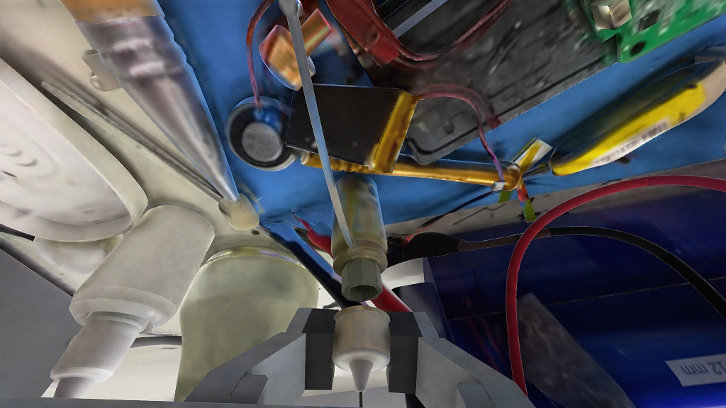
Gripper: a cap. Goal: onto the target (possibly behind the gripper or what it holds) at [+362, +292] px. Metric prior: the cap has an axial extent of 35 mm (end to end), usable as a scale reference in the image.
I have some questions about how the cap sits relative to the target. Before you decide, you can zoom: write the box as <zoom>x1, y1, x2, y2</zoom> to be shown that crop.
<zoom>270, 228, 450, 408</zoom>
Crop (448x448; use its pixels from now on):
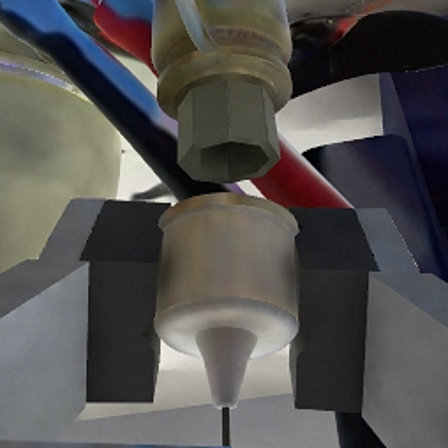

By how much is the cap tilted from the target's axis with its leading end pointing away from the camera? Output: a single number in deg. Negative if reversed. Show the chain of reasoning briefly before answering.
If it were straight, the cap would be seen about 70° from end-on
It's seen about 63° from end-on
Its rear end leans 70 - 63 = 7° towards the camera, so its leading end points away from the camera
Answer: 7

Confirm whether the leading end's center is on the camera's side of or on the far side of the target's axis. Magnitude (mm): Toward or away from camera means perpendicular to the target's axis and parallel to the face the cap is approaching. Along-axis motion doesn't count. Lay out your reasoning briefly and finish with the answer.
Leading end at (227, 231), target at (229, 161)
Gap along the axis ≈ 5.3 mm
Pushed straight on, it lands at (225, 193)
Its miss has a component of 31.4 px away from the camera
Scale that way ≈ 3.19 px/mm
Offset = 31.4 / 3.19 = 9.8 mm
Answer: 9.8 mm to the far side

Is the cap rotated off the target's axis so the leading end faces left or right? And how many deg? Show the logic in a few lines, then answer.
Leading end at (227, 231)
20 mm back along its center line: (224, 415)
If it were straight, that would be at (239, 419)
The difference has a component of 14.0 px left
At about 9.01 px/mm, that's 14.0 / 9.01 = 1.6 mm
Its rear end leans asin(1.6 / 20) = 5° that way, so its leading end points right
Answer: 5° right
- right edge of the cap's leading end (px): (298, 231)
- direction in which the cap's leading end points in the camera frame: [0.01, -0.58, 0.81]
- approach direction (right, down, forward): [-0.07, -0.68, 0.73]
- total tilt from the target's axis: 8°
